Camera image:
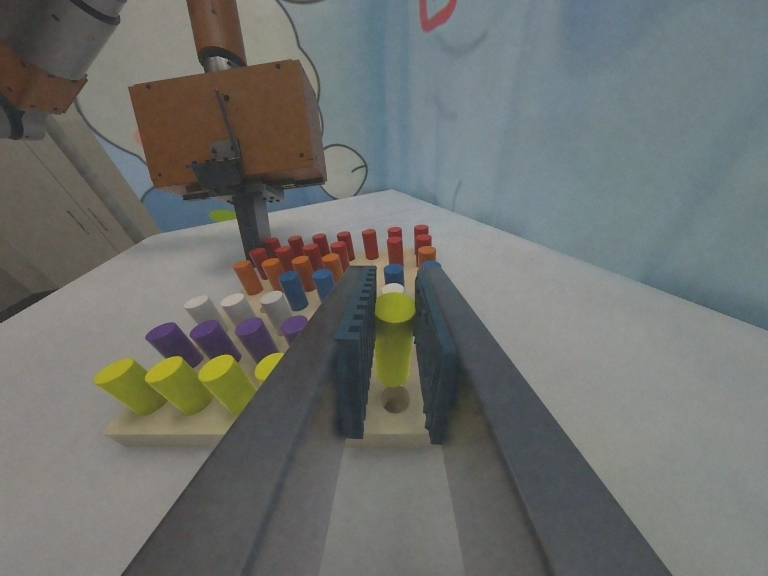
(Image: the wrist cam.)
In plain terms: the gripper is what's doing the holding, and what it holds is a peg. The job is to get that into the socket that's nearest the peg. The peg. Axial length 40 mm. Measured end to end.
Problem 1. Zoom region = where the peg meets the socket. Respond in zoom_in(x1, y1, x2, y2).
zoom_in(300, 270, 490, 460)
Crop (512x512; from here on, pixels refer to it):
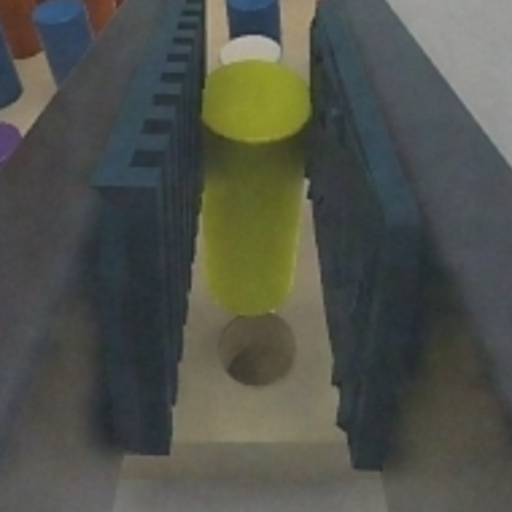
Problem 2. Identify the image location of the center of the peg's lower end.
(249, 274)
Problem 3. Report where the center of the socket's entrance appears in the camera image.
(256, 346)
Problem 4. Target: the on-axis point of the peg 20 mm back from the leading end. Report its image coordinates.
(251, 199)
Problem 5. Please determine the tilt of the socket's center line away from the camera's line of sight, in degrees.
29
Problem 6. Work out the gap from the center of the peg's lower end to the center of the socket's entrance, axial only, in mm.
21
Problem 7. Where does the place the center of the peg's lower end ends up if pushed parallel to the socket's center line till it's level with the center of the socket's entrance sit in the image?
(258, 345)
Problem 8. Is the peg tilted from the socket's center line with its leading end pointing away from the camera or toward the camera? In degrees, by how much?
6° away
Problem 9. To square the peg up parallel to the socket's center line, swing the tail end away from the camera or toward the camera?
away
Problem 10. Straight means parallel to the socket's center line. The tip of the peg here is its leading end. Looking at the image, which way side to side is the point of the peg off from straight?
Left
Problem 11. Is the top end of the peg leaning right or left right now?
Right
